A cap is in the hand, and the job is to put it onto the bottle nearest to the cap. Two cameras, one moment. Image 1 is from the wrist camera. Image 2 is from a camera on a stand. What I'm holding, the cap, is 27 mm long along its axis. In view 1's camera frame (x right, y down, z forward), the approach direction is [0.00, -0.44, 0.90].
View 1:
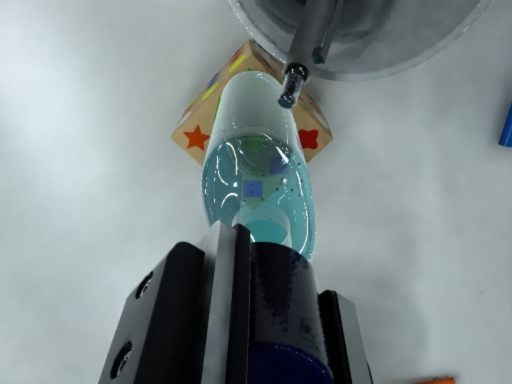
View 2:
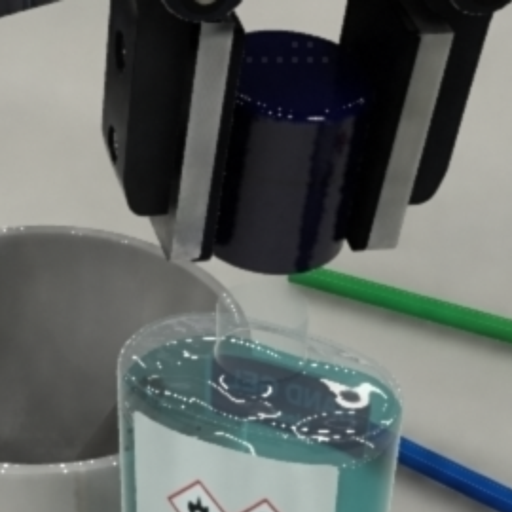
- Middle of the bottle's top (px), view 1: (260, 226)
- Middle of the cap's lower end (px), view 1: (261, 283)
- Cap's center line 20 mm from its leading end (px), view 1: (262, 362)
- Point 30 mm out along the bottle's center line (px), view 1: (261, 301)
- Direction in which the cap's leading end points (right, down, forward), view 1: [0.00, -0.54, 0.84]
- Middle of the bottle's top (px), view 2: (260, 354)
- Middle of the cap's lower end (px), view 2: (267, 229)
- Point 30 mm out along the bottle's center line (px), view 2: (267, 192)
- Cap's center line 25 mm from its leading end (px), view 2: (290, 80)
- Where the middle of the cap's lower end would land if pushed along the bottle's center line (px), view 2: (261, 355)
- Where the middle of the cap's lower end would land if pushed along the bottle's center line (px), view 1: (260, 227)
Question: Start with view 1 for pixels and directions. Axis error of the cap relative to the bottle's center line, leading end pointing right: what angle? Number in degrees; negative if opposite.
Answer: 0
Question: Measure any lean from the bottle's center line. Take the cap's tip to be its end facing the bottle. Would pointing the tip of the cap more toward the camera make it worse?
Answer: Yes
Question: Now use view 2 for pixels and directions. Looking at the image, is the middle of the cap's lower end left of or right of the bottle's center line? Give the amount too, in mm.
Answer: 0 mm
